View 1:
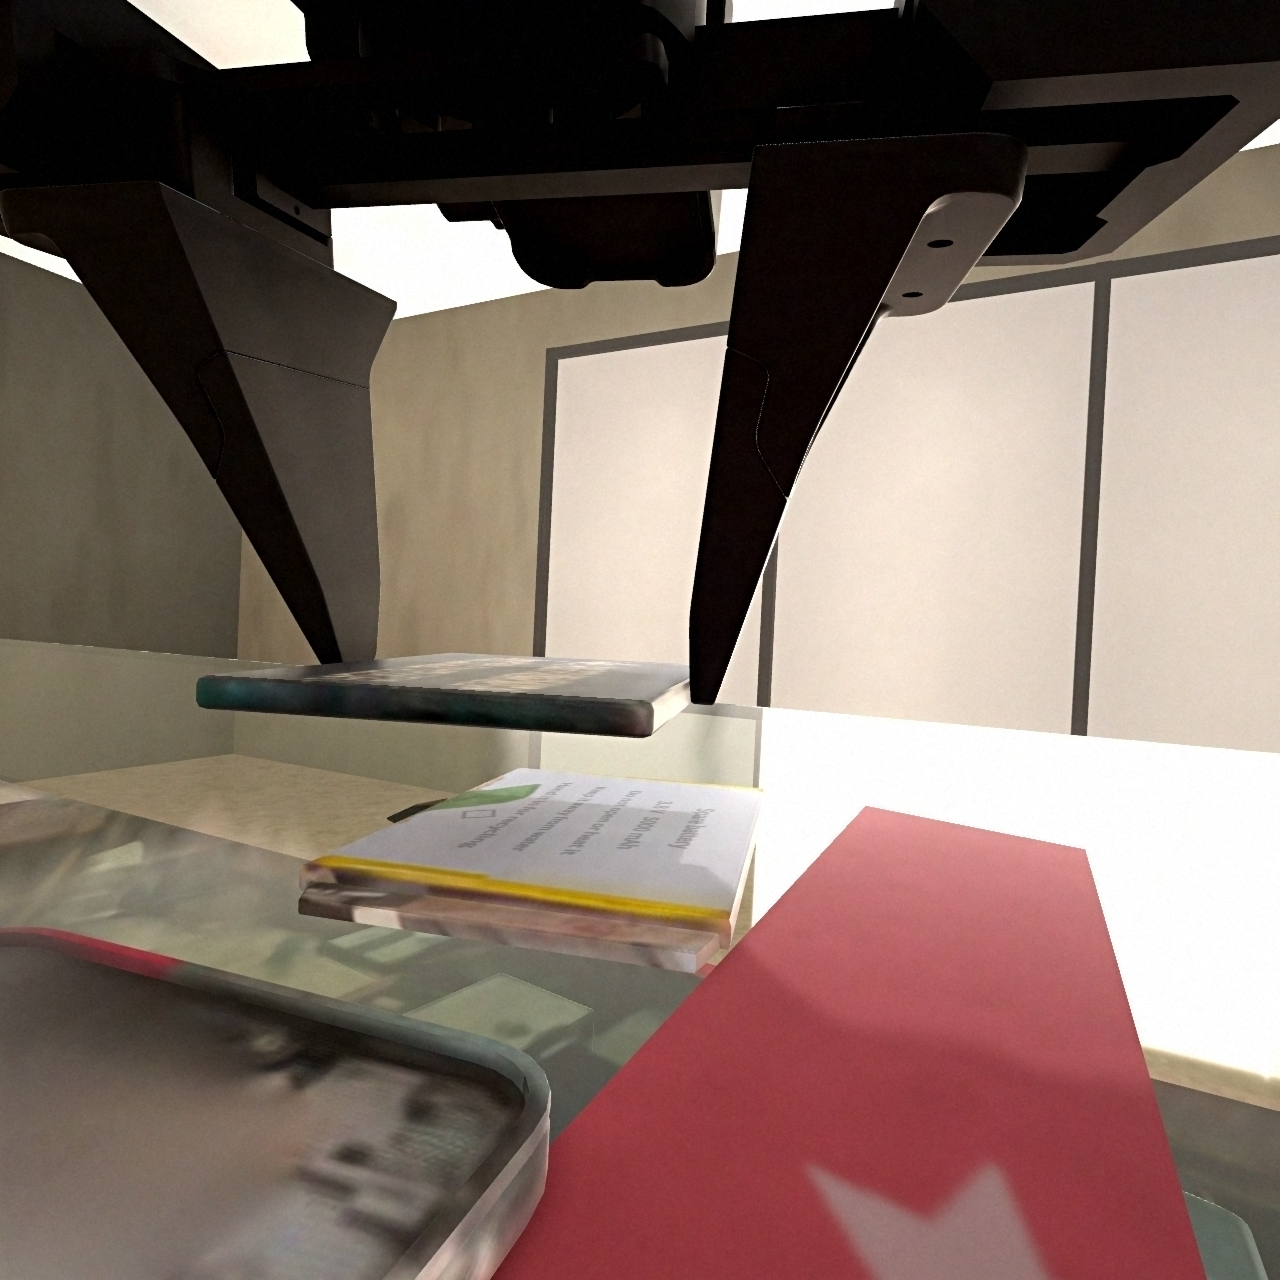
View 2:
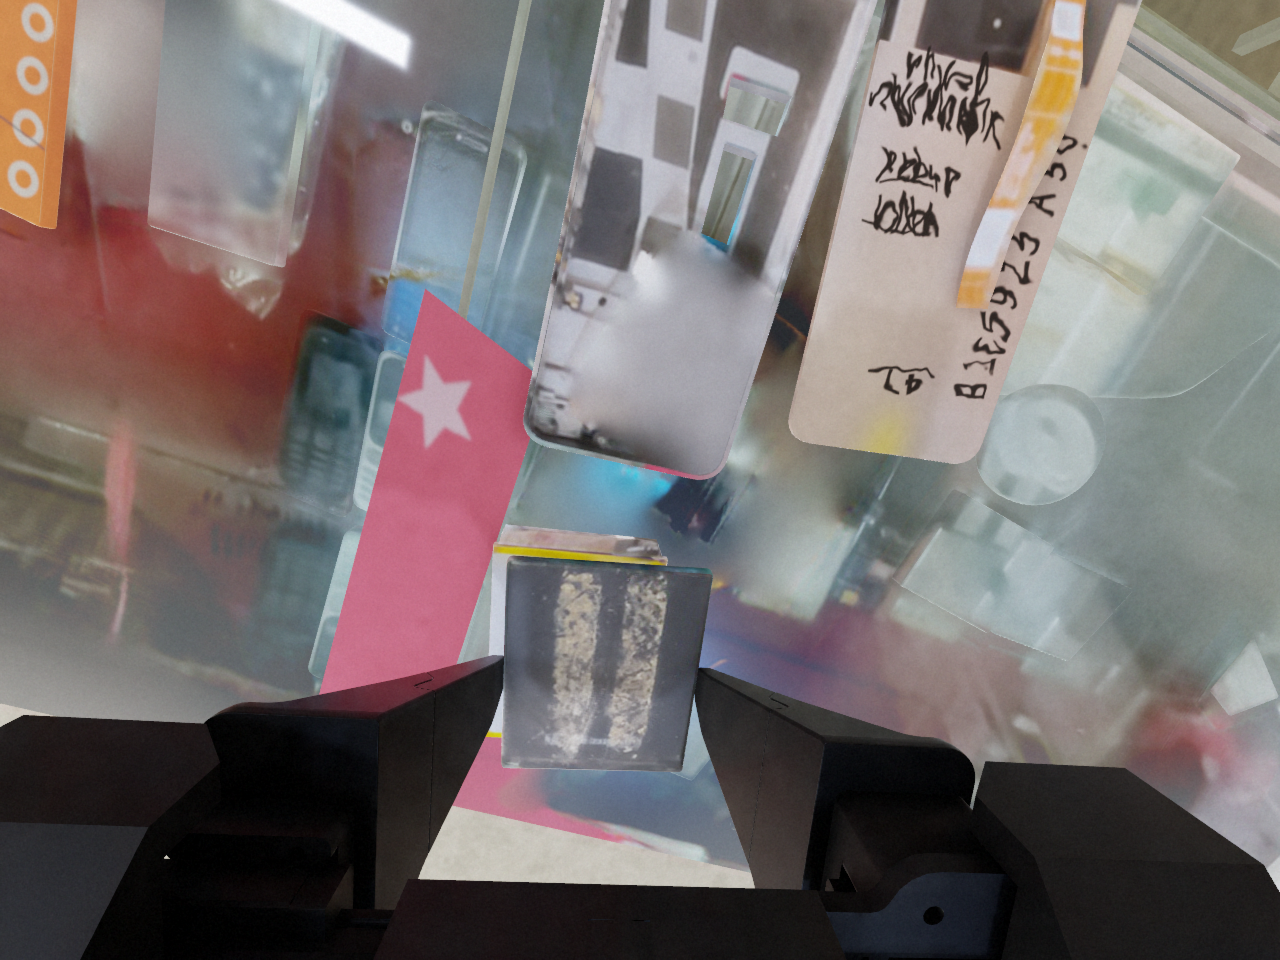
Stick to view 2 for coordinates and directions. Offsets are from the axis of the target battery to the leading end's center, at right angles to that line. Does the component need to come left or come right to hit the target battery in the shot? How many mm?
Left, 11 mm
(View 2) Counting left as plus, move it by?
11 mm
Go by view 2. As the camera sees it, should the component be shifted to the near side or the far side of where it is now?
the far side
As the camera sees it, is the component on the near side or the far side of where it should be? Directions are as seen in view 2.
the near side
